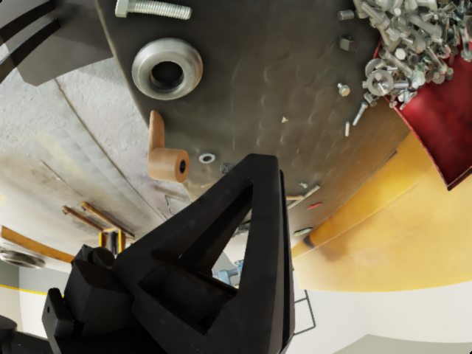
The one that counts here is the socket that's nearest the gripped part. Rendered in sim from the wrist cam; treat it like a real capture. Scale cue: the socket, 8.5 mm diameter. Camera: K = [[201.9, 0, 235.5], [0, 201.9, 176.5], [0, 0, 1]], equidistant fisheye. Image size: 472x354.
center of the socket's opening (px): (182, 166)
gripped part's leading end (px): (222, 168)
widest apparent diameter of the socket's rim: 13 px
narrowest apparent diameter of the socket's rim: 5 px
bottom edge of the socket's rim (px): (182, 172)
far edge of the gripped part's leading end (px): (225, 168)
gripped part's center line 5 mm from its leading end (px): (230, 169)
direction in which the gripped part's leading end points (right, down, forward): [-0.85, -0.10, 0.52]
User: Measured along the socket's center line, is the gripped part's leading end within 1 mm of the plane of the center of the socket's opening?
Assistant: no
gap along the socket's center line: 0.034 m
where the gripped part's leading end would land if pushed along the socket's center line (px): (166, 162)
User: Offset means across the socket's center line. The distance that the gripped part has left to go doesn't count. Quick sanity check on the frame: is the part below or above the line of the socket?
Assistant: Above
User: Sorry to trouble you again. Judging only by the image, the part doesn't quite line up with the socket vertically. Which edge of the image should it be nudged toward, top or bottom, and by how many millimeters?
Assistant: Bottom, 2 mm
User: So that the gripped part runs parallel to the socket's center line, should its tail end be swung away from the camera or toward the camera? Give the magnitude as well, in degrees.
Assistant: Unclear from this view: somewhere between 3° toward and 27° away. A closer look or another angle would help.
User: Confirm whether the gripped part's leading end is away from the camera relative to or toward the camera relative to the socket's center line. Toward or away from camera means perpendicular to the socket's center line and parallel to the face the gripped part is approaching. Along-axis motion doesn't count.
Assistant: toward
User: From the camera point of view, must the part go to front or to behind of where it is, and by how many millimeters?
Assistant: To behind, 23 mm
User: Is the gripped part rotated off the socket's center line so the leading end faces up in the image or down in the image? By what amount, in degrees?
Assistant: Unclear from this view: somewhere between 25° up and 5° down. A closer look or another angle would help.
